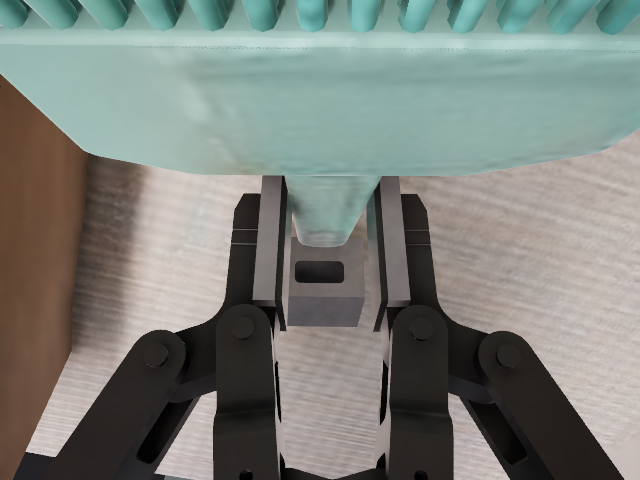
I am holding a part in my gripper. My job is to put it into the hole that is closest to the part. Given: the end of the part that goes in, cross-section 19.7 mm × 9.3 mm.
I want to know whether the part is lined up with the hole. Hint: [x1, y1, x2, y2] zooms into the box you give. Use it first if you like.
[150, 60, 450, 360]
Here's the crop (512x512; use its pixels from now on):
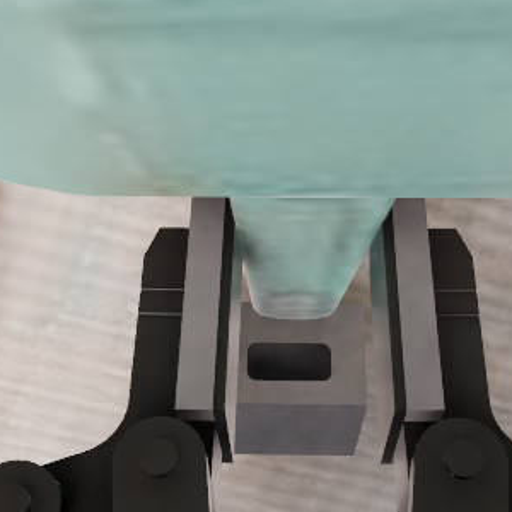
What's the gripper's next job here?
Tilt the part's back end 16° away from the viewer, pivoting on its leading end. Then guide it straight in.
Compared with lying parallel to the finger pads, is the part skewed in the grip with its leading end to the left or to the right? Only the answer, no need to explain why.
Left
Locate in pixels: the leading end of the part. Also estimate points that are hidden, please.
[294, 300]
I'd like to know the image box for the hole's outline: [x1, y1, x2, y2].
[246, 342, 331, 381]
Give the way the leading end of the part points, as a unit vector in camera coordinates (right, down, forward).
[-0.03, 0.22, 0.97]
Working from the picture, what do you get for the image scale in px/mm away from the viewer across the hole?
3.7
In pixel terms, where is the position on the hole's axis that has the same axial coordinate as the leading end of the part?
[294, 301]
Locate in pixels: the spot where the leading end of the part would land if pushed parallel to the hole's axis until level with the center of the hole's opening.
[289, 361]
